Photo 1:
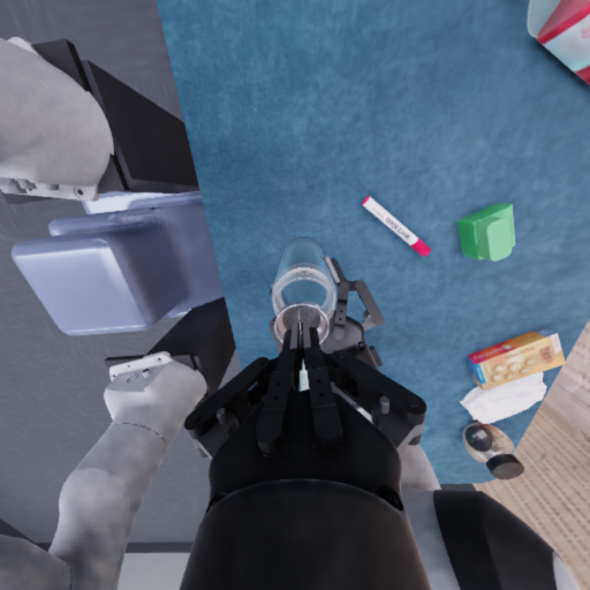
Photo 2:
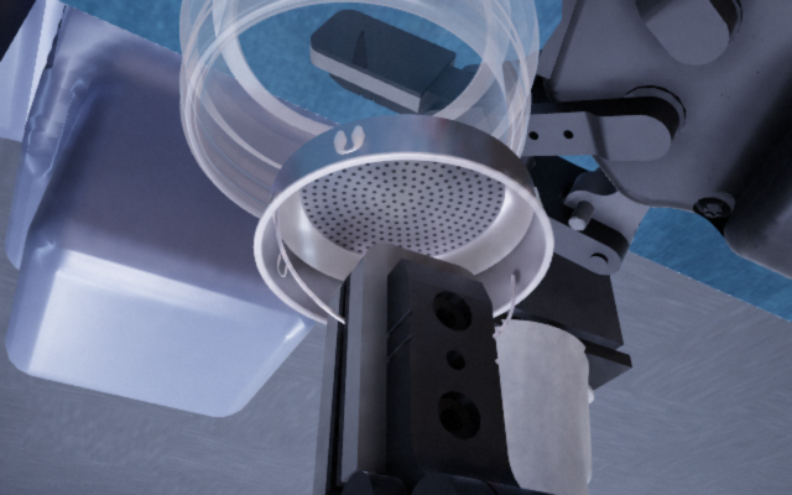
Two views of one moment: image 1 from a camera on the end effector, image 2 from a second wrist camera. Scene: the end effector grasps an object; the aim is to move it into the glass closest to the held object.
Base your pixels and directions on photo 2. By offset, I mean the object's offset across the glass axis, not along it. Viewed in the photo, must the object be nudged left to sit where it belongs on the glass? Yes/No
Yes
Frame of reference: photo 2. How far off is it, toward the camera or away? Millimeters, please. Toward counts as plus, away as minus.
-8.3 mm
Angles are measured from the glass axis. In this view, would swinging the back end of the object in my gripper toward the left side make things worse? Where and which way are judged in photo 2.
No
